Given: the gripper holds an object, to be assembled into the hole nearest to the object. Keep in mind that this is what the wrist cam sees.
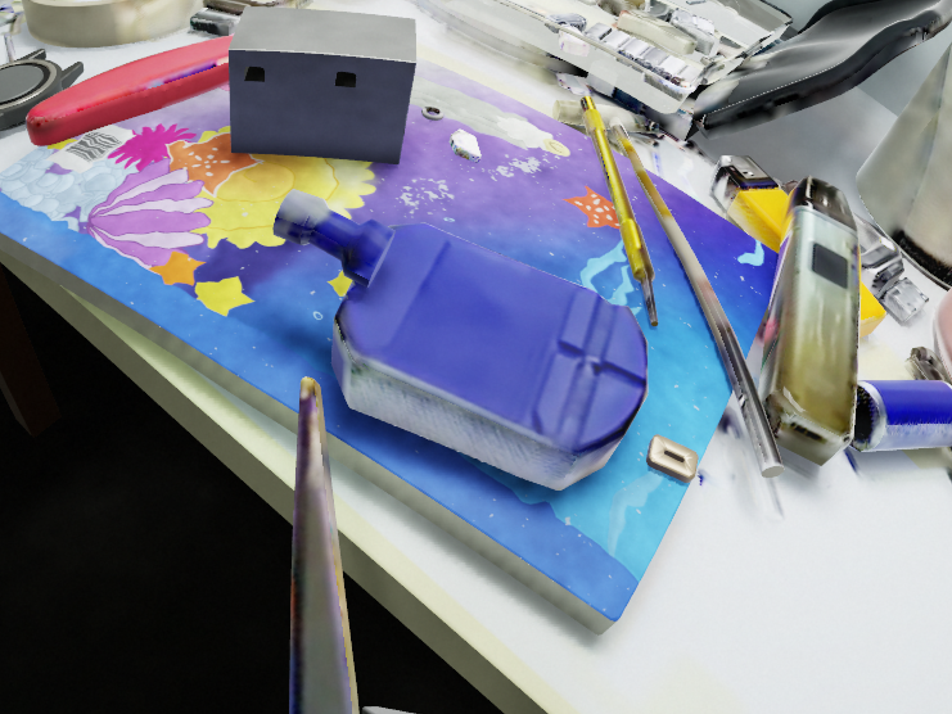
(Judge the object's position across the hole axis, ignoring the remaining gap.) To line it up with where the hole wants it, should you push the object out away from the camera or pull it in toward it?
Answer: Push out

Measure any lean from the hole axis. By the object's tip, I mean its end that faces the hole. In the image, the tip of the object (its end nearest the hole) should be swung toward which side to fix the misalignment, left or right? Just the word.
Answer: right

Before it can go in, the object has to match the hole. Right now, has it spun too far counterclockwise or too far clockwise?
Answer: counterclockwise

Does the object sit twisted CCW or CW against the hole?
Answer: It sits twisted 22.1° CCW.

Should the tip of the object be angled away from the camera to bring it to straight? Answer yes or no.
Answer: yes

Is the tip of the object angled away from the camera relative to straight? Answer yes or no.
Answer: no
